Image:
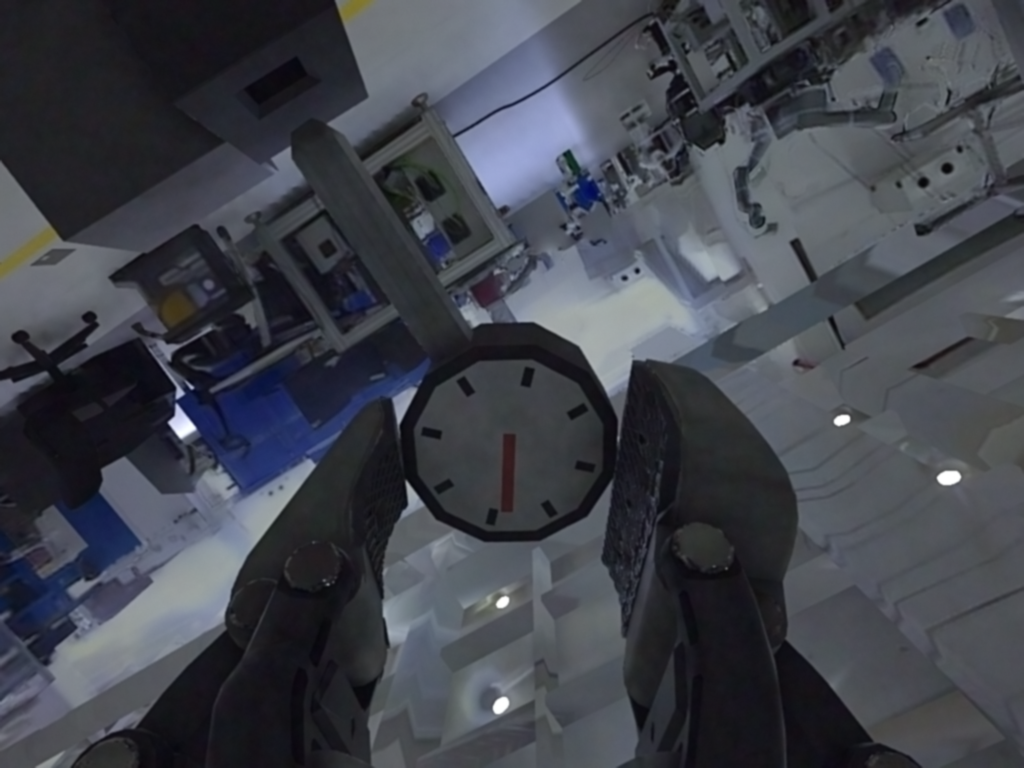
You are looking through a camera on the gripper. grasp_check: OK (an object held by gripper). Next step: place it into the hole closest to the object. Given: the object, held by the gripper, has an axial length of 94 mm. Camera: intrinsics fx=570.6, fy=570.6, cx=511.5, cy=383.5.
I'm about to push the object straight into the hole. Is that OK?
No. Swing the object's tail end 4 degrees towards the camera, pivoting on its leading end. Roll it 12 degrees clockwise, as seen from its tail end. Move the object 9.1 mm towards the camera. Then slide it straight in.
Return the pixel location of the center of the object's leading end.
(305, 126)
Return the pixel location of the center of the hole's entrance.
(280, 87)
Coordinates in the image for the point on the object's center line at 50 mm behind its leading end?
(454, 348)
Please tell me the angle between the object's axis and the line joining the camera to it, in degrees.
76 degrees
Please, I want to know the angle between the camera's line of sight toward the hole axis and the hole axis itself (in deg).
68 degrees
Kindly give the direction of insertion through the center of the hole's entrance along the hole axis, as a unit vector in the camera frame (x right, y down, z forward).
[-0.52, -0.83, -0.20]
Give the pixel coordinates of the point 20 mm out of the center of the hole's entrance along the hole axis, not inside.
(349, 193)
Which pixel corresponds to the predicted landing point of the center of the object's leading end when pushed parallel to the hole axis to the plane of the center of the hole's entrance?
(291, 106)
